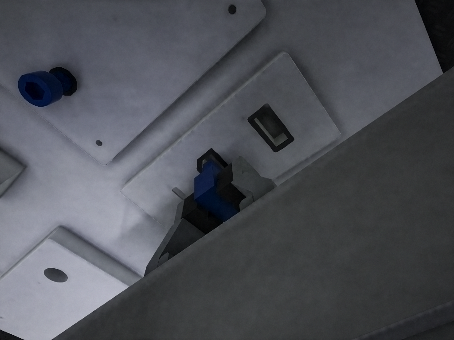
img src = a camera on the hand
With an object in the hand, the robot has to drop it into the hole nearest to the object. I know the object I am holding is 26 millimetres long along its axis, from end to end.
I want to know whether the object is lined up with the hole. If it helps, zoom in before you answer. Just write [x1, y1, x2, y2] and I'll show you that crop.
[160, 140, 260, 240]
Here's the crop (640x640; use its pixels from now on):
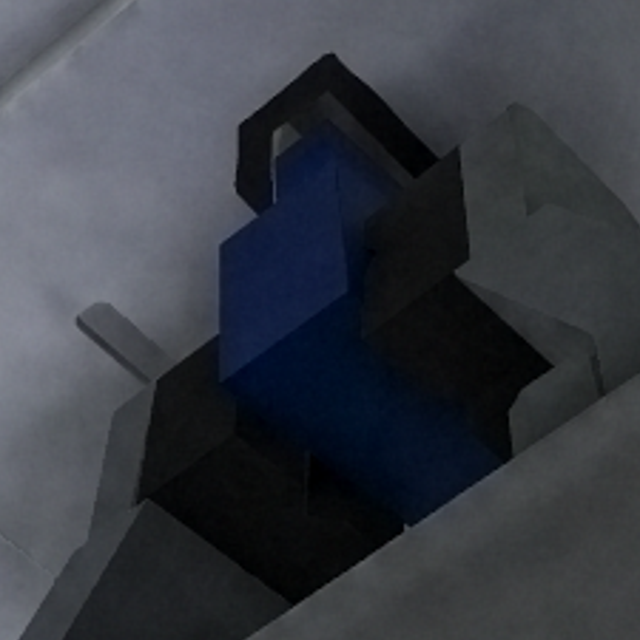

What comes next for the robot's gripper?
Swing the object's tail end 8.6 degrees left and 3.2 degrees toward the camera, pivoting on its leading end. Then push it straight in.

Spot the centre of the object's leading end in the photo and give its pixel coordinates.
(357, 204)

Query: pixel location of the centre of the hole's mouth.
(357, 197)

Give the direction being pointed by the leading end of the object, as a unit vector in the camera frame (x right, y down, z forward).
[-0.11, -0.58, 0.81]

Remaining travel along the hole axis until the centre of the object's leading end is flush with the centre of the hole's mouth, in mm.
1.6 mm

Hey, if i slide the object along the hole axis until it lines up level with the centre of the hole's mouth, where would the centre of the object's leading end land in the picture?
(359, 194)

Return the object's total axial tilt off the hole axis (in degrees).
9.2 degrees
